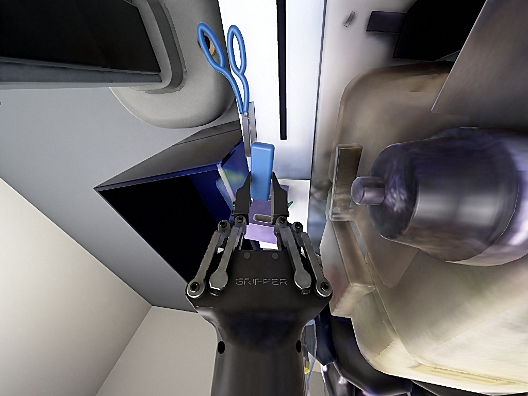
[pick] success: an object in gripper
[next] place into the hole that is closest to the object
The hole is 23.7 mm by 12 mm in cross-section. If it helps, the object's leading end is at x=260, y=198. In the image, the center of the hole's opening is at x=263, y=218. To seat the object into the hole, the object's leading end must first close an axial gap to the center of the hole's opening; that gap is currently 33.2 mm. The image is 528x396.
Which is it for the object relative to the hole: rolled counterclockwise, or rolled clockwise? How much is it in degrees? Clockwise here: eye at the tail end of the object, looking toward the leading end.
Clockwise, 2°
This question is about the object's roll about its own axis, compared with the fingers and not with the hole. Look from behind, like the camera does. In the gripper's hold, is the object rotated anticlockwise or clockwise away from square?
It's rotated clockwise by 13 degrees.
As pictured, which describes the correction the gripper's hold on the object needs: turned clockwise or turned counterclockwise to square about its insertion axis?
It needs to be turned counterclockwise.
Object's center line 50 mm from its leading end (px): x=262, y=160
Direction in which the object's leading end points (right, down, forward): [-0.06, 0.78, 0.63]
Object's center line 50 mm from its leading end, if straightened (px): x=263, y=160
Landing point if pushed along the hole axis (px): x=258, y=218
